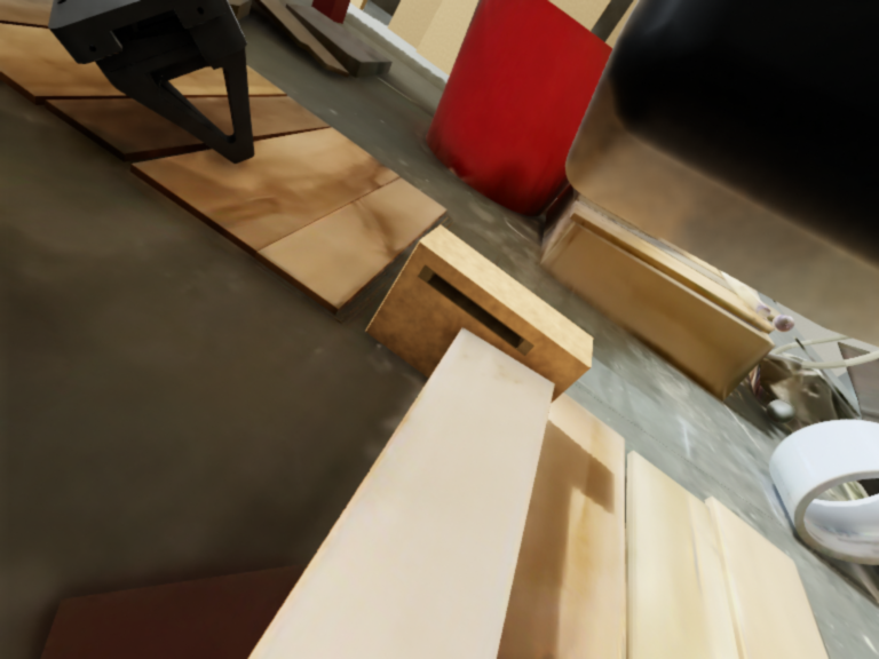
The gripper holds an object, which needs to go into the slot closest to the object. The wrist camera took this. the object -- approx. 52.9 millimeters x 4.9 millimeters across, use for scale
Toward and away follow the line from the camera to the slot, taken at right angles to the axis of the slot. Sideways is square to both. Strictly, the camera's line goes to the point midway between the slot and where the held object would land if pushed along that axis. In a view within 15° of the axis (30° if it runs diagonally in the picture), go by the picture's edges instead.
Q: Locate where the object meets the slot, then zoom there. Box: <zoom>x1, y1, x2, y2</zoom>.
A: <zoom>300, 100, 800, 600</zoom>
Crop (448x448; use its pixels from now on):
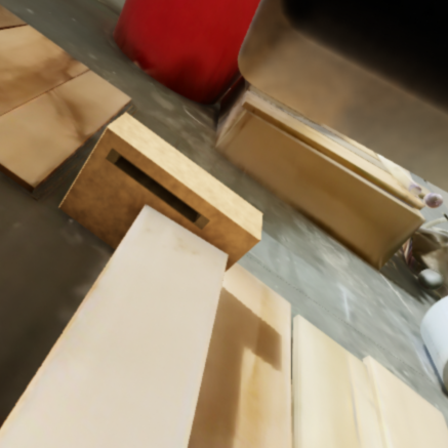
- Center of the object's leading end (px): (184, 231)
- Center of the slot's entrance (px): (157, 189)
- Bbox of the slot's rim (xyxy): [114, 154, 201, 223]
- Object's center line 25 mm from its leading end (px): (174, 256)
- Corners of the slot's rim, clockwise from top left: (119, 154), (201, 215), (194, 223), (114, 163)
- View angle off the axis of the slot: 29 deg
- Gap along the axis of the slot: 1.7 mm
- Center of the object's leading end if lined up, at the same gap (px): (156, 190)
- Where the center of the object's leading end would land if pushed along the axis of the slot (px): (185, 230)
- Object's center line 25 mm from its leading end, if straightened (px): (174, 256)
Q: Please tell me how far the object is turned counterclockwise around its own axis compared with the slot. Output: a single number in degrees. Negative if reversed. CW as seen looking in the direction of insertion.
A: 7
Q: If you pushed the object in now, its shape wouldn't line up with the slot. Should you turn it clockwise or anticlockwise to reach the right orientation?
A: Turn it clockwise.
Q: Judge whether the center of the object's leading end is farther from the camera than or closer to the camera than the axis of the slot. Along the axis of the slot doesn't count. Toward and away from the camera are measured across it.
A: Farther
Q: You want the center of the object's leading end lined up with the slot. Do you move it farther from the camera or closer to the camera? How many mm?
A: 15.4 mm closer
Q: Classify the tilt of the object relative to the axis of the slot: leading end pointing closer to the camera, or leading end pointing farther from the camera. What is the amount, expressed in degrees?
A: 1 deg farther
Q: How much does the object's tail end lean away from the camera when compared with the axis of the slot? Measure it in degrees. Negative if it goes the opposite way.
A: -1
